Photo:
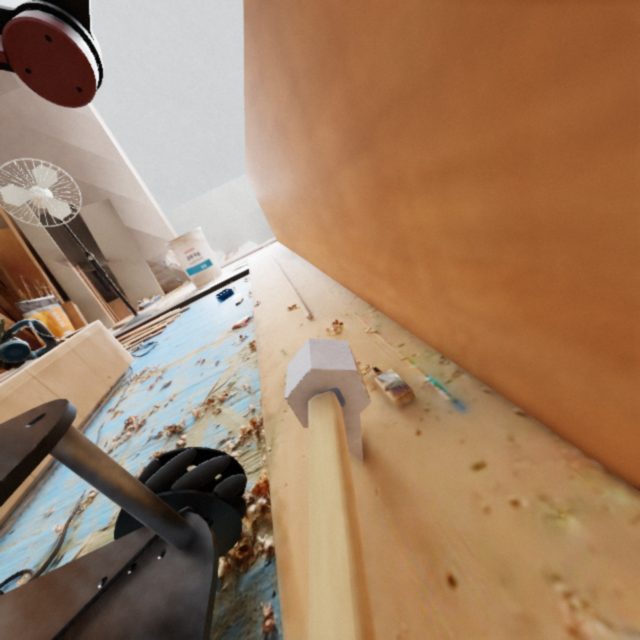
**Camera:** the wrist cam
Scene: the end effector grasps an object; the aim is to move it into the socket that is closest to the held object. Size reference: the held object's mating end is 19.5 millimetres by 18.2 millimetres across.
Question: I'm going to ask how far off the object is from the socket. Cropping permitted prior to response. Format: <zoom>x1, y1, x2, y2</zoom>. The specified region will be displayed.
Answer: <zoom>250, 340, 400, 490</zoom>
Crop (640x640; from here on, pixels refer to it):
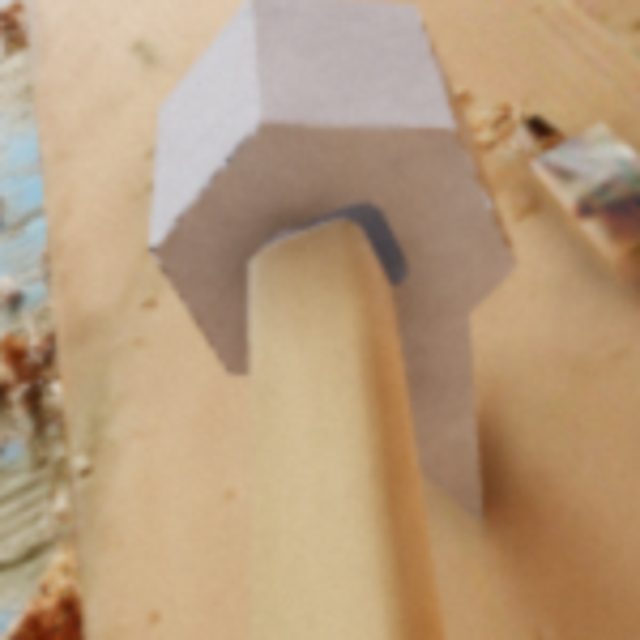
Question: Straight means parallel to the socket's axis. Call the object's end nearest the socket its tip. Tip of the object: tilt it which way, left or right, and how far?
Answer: 2° to the left
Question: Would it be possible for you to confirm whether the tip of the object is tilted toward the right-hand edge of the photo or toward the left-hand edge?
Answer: It is tilted toward the right-hand edge.
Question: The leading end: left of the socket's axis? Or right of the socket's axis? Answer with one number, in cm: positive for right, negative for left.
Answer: -0.3
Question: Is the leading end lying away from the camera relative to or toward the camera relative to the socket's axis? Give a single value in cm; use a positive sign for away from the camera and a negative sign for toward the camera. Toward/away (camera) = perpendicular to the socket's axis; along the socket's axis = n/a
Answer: -0.3
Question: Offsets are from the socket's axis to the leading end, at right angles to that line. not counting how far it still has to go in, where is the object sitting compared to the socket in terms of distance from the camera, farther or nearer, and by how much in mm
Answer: nearer, 3 mm
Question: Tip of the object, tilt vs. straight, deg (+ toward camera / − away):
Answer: -5°
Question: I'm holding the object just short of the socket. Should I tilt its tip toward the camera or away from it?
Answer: Toward the camera.
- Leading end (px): (319, 266)
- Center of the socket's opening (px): (337, 260)
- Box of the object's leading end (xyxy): [248, 208, 389, 323]
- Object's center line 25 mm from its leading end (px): (329, 379)
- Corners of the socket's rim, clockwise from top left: (257, 241), (373, 196), (415, 278), (303, 320)
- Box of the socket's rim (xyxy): [257, 196, 415, 320]
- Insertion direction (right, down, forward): [-0.07, -0.42, 0.90]
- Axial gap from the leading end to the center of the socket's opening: 0.4 cm
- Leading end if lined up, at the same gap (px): (340, 276)
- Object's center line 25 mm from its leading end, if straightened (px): (335, 389)
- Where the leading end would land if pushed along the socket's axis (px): (317, 250)
